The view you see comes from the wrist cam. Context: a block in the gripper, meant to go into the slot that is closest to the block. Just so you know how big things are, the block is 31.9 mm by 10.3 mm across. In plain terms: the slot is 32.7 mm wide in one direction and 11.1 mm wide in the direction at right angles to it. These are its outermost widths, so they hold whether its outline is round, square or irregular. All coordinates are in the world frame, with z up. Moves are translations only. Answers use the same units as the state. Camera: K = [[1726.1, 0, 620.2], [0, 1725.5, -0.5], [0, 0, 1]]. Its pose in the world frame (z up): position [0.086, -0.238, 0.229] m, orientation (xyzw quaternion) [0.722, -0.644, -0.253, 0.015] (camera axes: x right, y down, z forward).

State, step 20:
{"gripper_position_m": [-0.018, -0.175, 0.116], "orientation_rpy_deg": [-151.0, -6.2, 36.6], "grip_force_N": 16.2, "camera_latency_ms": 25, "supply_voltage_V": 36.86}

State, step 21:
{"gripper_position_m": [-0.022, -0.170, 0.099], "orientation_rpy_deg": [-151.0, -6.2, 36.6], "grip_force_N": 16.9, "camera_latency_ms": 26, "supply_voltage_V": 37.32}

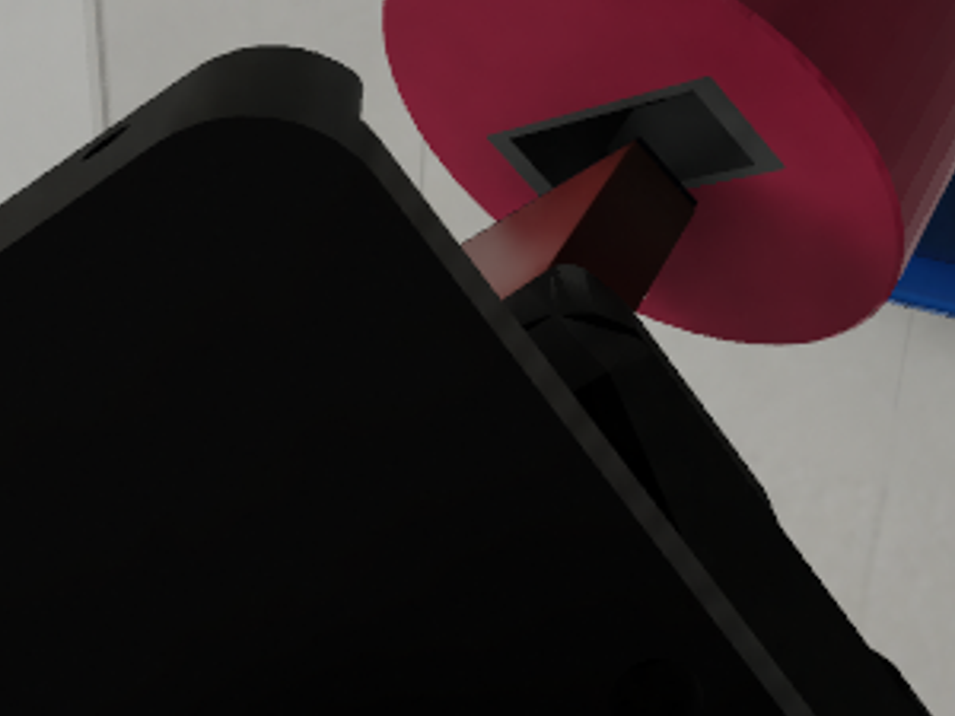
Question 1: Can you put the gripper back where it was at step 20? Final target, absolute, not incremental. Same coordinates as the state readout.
[-0.018, -0.175, 0.116]
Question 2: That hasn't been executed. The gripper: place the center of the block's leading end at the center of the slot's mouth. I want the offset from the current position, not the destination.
[0.009, -0.005, -0.003]
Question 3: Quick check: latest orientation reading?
[-151.0, -6.2, 36.6]
